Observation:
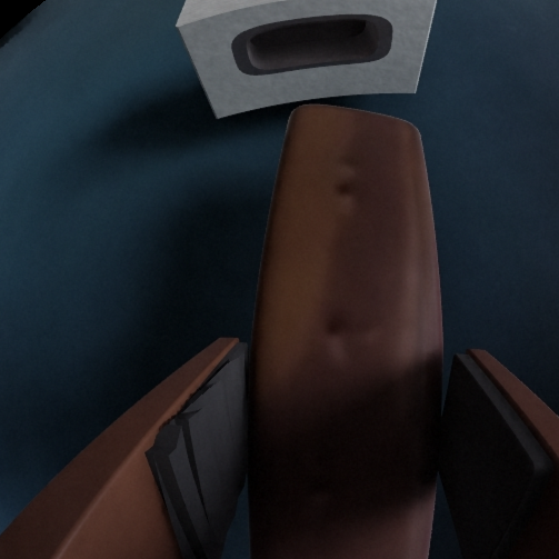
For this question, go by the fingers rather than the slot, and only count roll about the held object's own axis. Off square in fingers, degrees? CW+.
+12.1°

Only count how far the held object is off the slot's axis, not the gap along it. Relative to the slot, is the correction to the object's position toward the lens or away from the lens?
Toward the lens

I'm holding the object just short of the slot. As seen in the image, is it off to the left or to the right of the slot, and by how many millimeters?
To the right, 4 mm

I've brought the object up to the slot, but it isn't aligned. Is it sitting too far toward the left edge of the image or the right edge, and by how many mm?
The right edge, 4 mm

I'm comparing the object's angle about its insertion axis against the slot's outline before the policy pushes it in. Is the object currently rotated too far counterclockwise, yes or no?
No.

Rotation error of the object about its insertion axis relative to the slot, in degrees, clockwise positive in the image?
+11.3

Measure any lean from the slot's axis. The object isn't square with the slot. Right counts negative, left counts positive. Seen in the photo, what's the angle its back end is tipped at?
11.5°
